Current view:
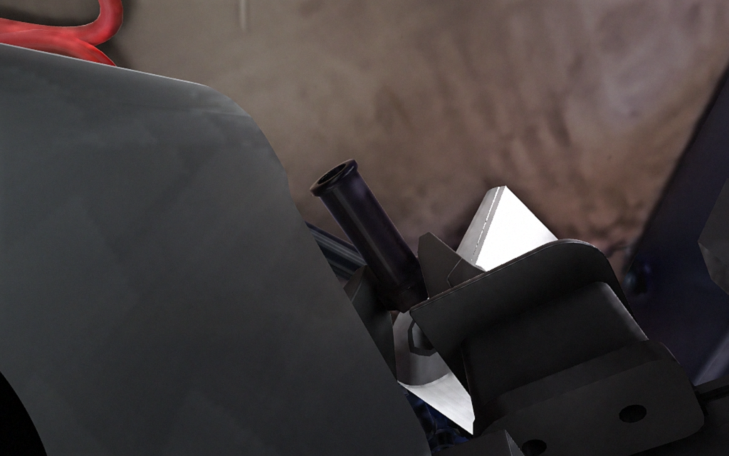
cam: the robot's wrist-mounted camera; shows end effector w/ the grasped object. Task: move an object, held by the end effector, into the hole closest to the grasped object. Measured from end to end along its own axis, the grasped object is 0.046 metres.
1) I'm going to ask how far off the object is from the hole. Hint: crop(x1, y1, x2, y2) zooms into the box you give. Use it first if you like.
crop(230, 100, 530, 400)
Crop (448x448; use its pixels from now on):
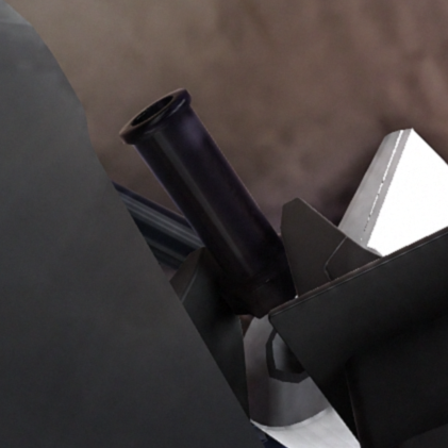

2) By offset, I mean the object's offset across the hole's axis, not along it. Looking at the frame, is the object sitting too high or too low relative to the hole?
Too high

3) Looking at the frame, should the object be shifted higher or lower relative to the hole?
Lower

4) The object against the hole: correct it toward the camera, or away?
toward the camera

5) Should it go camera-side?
Yes.

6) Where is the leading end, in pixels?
(275, 288)

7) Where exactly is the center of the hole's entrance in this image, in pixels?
(308, 329)

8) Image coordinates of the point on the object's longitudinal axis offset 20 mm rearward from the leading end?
(224, 215)

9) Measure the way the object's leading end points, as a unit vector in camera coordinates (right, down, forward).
[0.54, 0.78, 0.31]

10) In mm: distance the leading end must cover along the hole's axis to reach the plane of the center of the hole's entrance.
9.8 mm

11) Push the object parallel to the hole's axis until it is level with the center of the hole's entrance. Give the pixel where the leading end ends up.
(306, 313)
